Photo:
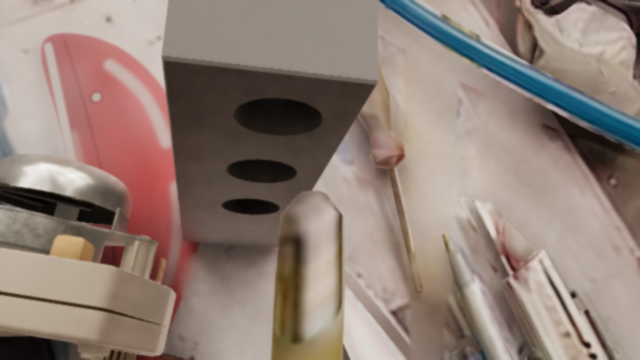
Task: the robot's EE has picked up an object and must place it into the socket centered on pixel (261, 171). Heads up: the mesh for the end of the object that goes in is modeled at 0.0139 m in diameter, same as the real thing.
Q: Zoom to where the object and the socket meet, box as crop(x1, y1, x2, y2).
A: crop(170, 40, 490, 360)
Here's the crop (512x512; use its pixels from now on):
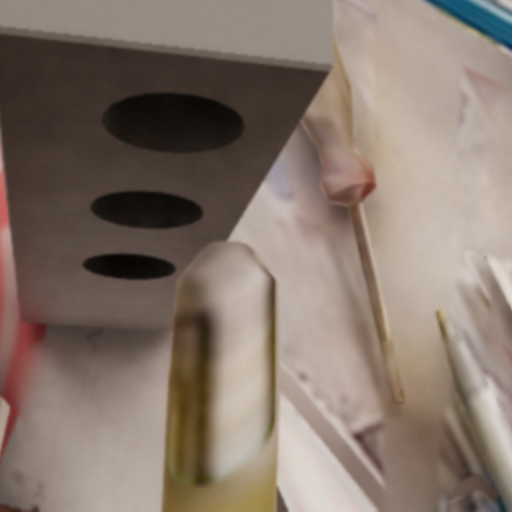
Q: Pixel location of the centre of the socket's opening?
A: [147, 211]
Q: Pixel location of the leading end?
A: [229, 246]
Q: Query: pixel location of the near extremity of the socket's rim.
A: [145, 191]
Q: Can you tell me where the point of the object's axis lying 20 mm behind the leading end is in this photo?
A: [223, 395]
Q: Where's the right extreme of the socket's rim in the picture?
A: [203, 213]
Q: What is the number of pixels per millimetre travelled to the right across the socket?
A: 7.0
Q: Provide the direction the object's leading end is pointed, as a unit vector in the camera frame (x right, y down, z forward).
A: [0.03, -0.95, 0.30]
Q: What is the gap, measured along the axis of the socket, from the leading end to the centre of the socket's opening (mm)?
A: 6.7
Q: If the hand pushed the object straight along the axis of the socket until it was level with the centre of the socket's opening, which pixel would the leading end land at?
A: [230, 200]
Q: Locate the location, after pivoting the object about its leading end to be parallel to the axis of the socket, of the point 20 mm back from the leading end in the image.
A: [225, 394]
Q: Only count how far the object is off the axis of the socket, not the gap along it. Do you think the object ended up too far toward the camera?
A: Yes
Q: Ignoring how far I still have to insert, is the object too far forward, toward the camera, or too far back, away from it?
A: It's too far forward.
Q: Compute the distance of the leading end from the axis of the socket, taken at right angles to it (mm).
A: 13.0
